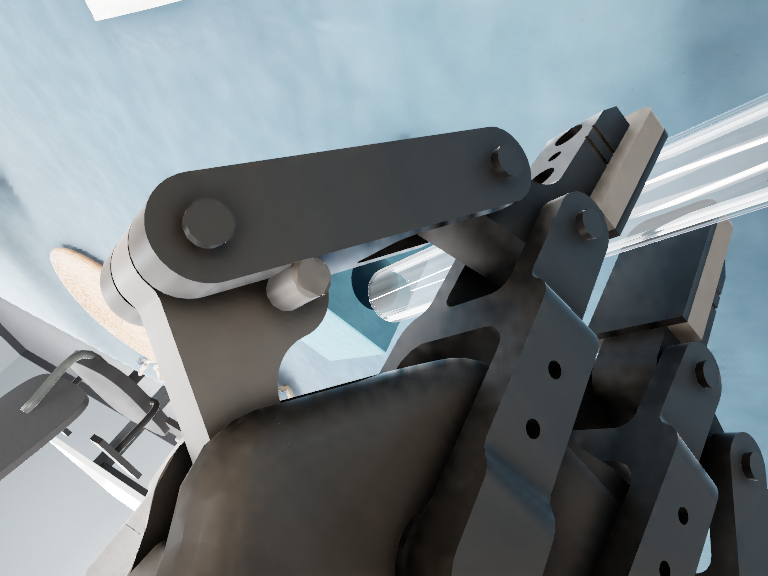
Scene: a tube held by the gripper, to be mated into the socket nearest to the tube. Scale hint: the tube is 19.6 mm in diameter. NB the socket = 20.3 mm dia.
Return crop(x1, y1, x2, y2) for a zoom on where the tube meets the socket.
crop(320, 250, 460, 390)
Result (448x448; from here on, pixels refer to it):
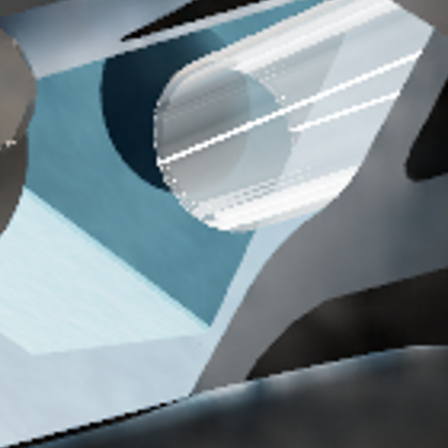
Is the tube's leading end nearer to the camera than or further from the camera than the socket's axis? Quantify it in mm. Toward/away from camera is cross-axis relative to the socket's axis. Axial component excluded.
further, 3.6 mm
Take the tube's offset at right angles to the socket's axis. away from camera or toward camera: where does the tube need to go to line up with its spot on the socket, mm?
toward camera, 3.6 mm
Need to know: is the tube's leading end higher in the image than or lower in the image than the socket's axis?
lower
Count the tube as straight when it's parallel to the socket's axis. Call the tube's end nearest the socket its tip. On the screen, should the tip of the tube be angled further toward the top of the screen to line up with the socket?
Yes
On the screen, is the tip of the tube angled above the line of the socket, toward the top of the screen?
No
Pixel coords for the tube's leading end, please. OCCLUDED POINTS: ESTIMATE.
(227, 144)
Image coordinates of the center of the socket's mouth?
(177, 103)
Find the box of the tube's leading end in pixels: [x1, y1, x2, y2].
[151, 58, 299, 231]
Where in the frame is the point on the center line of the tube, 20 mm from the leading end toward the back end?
(336, 102)
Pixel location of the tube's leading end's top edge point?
(200, 60)
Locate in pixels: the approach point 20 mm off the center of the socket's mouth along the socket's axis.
(290, 69)
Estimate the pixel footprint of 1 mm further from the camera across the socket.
7.3
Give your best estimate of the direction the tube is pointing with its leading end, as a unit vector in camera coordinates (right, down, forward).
[-0.55, 0.22, 0.81]
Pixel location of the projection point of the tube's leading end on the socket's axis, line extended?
(188, 99)
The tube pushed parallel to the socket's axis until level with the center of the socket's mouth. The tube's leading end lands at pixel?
(216, 147)
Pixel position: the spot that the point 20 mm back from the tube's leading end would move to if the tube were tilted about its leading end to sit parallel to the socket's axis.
(344, 114)
